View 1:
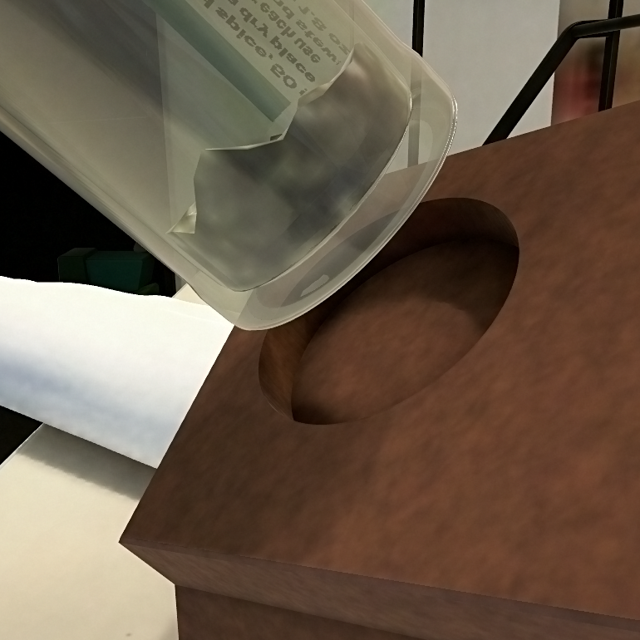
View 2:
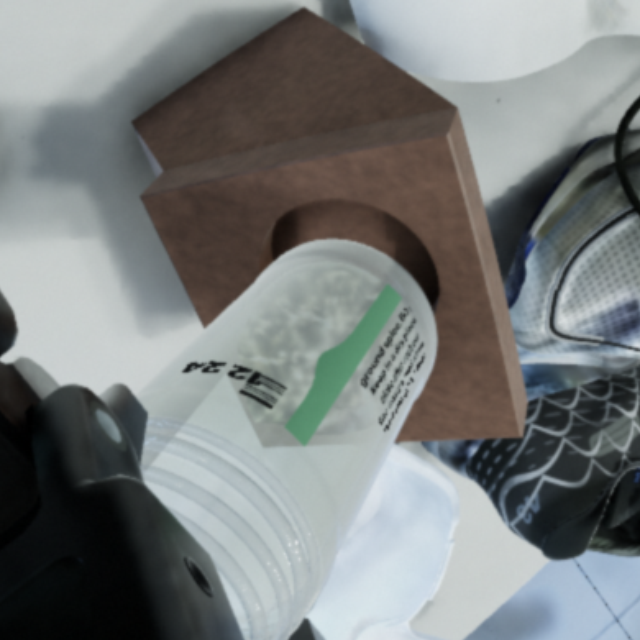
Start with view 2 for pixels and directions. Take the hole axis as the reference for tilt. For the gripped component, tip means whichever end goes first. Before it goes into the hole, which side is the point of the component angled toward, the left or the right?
It's angled toward the right.
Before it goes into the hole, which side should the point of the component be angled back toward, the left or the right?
It should be angled back toward the left.
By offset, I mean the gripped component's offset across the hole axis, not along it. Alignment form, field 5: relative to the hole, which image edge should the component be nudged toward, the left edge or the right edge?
Left edge
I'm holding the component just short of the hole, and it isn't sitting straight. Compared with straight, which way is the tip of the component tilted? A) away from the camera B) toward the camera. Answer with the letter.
A
